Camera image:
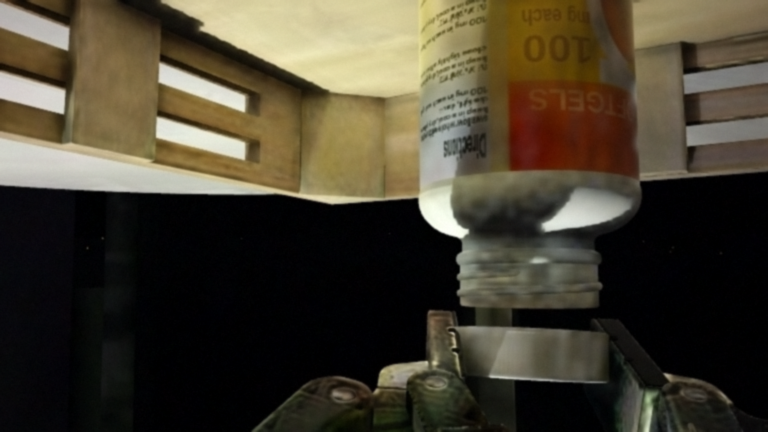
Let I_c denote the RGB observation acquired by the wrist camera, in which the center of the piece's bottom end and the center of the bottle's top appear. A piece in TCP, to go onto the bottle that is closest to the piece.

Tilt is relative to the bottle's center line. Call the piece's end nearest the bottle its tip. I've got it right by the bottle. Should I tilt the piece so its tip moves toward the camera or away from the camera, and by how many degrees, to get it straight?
Tip toward the camera, 6°
